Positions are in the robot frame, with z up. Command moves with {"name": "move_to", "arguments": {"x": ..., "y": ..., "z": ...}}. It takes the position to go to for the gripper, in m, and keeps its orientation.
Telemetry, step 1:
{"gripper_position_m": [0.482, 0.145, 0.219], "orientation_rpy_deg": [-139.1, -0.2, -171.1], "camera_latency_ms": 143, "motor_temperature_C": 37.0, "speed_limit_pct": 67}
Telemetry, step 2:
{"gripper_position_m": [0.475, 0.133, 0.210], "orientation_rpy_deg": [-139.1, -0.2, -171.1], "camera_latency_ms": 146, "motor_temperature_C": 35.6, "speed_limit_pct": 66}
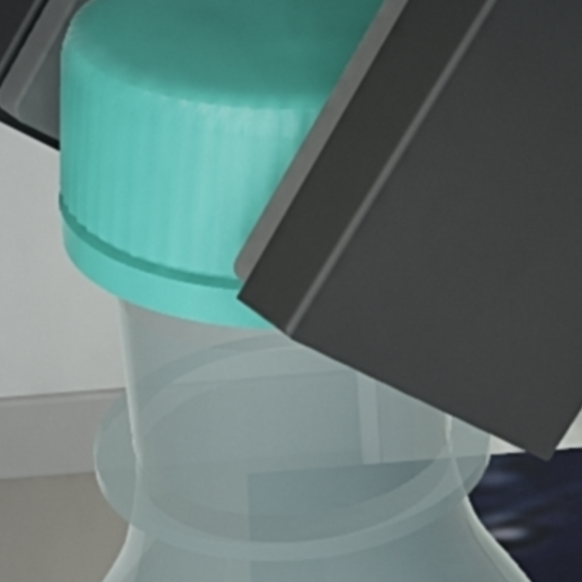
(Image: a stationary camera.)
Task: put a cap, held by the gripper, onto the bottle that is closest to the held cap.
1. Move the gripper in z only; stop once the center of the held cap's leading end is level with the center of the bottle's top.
{"name": "move_to", "arguments": {"x": 0.475, "y": 0.133, "z": 0.193}}
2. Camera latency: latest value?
146 ms
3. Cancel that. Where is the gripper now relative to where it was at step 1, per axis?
[-0.007, -0.012, -0.009]
